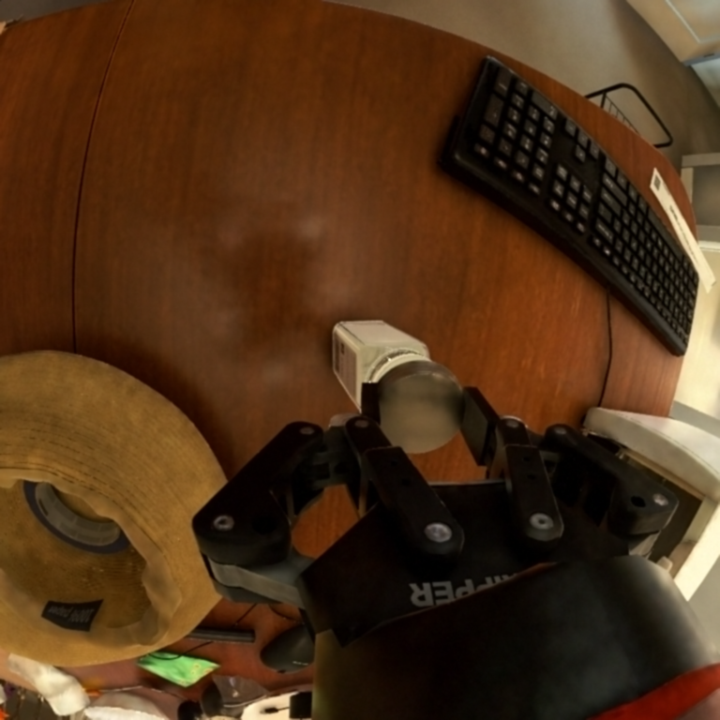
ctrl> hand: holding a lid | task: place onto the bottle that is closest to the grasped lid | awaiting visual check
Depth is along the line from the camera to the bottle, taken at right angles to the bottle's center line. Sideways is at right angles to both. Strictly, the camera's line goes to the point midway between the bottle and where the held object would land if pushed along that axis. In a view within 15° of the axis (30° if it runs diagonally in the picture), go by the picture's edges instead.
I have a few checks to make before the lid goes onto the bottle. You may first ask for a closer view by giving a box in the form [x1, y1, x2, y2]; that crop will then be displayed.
[330, 310, 510, 490]
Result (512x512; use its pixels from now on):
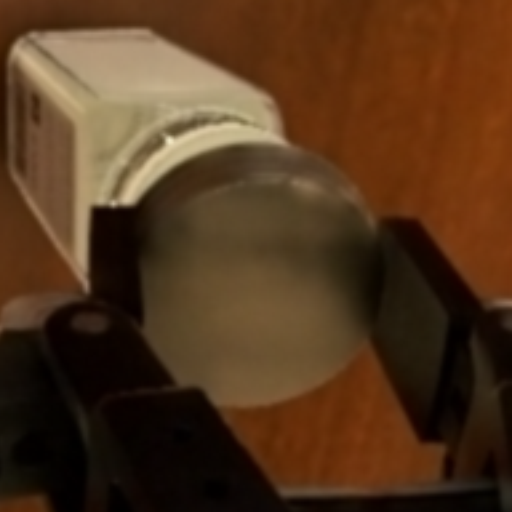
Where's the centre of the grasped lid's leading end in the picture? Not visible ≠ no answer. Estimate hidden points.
(245, 264)
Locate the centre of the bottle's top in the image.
(229, 237)
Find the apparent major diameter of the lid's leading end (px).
265 px
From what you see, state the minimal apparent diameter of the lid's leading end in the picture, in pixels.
229 px
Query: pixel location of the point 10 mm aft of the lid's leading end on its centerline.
(255, 293)
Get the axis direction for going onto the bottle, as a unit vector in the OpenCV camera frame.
[-0.25, -0.26, 0.93]
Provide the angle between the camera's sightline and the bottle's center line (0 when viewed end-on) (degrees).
30 deg
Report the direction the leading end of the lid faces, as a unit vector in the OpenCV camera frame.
[-0.01, -0.36, 0.93]
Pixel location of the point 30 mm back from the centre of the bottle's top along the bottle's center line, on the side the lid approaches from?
(301, 303)
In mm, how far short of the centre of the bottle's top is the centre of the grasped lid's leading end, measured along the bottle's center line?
11.7 mm
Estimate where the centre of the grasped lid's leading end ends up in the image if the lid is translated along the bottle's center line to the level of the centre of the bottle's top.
(220, 240)
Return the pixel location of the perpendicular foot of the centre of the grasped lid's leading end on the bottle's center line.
(254, 260)
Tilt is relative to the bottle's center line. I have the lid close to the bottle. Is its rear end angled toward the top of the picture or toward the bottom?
Bottom
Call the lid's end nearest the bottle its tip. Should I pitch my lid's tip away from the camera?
No.
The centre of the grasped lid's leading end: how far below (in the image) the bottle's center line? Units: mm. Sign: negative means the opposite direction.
1.5
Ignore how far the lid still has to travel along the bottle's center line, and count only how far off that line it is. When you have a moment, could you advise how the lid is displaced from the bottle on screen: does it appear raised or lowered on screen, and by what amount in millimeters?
Lowered, 1.5 mm
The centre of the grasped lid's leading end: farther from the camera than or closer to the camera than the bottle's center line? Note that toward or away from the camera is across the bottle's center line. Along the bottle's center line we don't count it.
Closer
